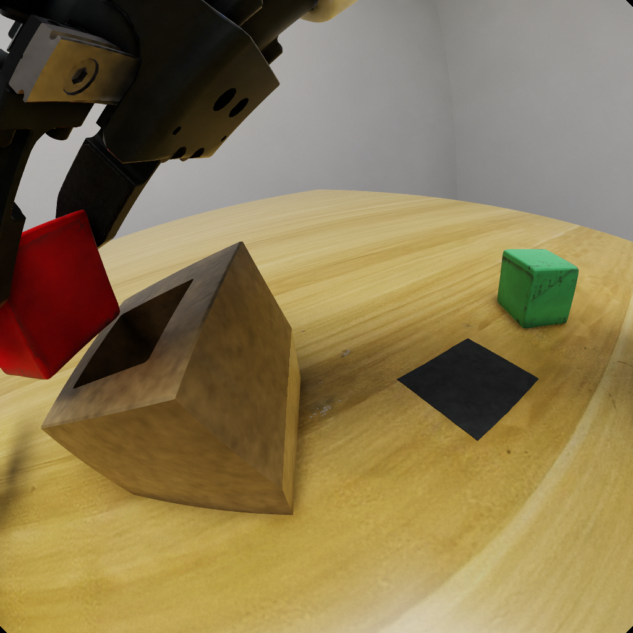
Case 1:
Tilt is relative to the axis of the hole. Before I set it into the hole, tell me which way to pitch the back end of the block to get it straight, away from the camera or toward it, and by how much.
Away from the camera by 6°

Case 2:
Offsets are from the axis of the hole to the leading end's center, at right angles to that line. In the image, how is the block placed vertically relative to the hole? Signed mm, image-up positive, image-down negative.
-23 mm

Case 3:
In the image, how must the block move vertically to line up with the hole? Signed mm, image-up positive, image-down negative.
+23 mm

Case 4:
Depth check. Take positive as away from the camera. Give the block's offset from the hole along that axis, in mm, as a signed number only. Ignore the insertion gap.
+18

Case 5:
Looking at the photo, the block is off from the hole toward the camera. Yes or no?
No

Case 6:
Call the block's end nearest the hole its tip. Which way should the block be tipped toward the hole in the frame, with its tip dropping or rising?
rising

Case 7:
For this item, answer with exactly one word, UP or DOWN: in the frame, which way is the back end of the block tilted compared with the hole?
UP
